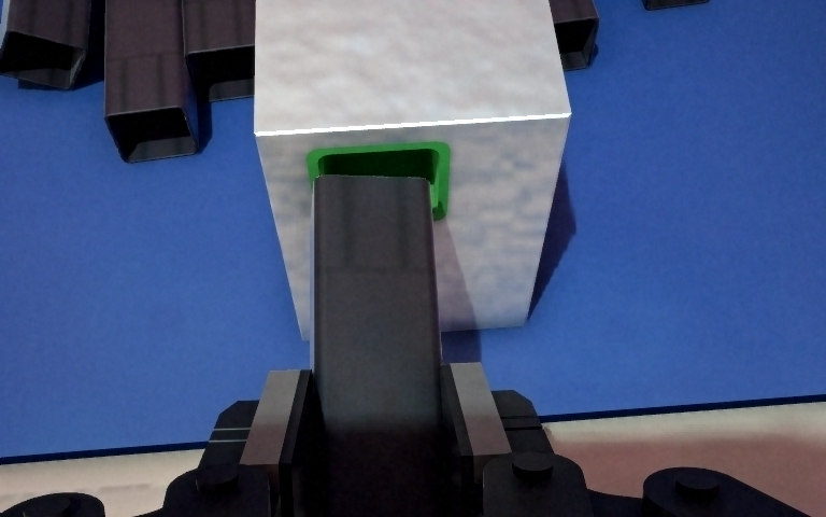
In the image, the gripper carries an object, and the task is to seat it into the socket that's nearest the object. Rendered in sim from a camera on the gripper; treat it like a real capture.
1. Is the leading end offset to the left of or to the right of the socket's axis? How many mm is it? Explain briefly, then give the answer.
Leading end at (368, 205), socket at (380, 187)
Gap along the axis ≈ 3.9 mm
Pushed straight in, it lands at (367, 188)
Its miss has a component of 13.2 px left
Scale that way ≈ 5.24 px/mm
Offset = 13.2 / 5.24 = 2.5 mm
Final answer: 2.5 mm left
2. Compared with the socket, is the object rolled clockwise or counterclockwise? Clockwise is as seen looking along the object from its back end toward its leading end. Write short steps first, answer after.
Across its leading end, its midline runs from (311, 204) to (423, 207)
Matched to the socket, that would run from (311, 208) to (424, 203)
So it's rolled about 8° clockwise
Final answer: Clockwise
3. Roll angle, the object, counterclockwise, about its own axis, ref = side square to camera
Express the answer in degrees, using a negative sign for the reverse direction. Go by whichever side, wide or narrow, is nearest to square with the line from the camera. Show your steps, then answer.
Across its leading end, its midline runs from (311, 204) to (423, 207)
Square to the camera, that would run from (311, 207) to (424, 204)
So it's rolled about 6° clockwise
Final answer: -6
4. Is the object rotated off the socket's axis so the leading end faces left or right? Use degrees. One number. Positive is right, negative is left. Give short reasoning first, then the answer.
Leading end at (368, 205)
50 mm back along its center line: (376, 467)
If it were straight, that would be at (383, 461)
The difference has a component of 7.7 px left
At about 6.12 px/mm, that's 7.7 / 6.12 = 1.3 mm
Its back end leans asin(1.3 / 50) = 1° that way, so its leading end points right
Final answer: +1
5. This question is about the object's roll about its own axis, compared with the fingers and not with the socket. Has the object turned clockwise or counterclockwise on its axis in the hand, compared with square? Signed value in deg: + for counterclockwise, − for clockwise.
-7
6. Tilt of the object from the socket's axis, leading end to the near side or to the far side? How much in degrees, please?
3 degrees to the near side
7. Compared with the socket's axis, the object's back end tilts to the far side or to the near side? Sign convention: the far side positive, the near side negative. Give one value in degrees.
+3
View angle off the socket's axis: 55 degrees
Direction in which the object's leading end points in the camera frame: [-0.05, -0.89, 0.46]
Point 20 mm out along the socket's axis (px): (386, 278)
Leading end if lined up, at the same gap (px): (381, 204)
